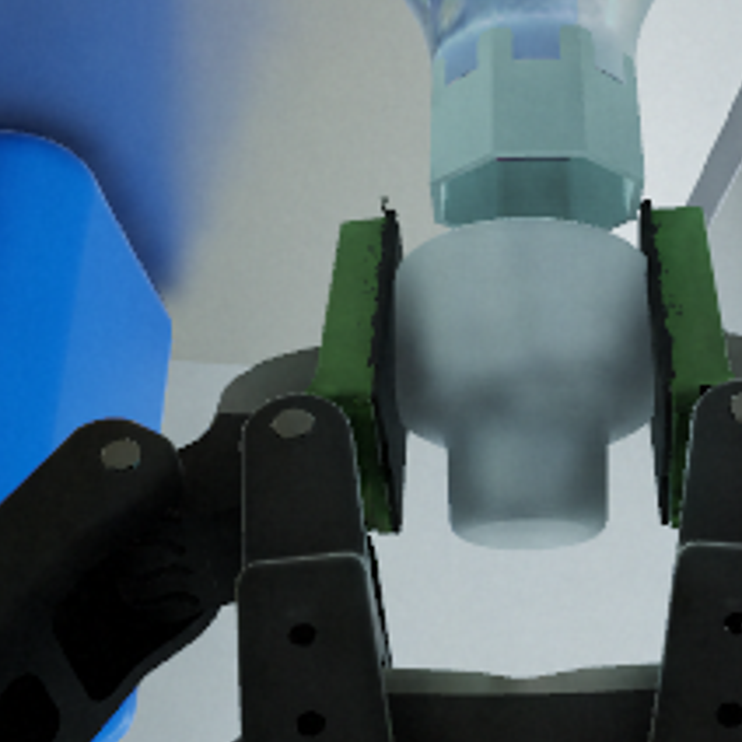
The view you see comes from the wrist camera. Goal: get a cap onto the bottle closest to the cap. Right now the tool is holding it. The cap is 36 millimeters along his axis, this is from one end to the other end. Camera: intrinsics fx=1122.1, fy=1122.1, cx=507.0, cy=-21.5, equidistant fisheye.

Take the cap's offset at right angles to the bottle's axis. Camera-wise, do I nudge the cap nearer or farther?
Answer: nearer

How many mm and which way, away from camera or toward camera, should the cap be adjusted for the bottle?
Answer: 9.4 mm toward the camera.

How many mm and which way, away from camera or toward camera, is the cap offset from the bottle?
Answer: 9.4 mm away from the camera.

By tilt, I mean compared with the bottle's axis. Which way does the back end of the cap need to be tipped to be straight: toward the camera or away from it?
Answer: The back end needs to be tipped away from the camera.

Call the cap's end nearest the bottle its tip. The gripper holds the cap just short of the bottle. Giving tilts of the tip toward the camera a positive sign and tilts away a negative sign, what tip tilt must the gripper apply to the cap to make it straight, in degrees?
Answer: +4°

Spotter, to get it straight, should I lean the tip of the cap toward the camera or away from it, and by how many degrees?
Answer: Toward the camera, 4°

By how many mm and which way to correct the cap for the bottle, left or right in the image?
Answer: 1.9 mm right
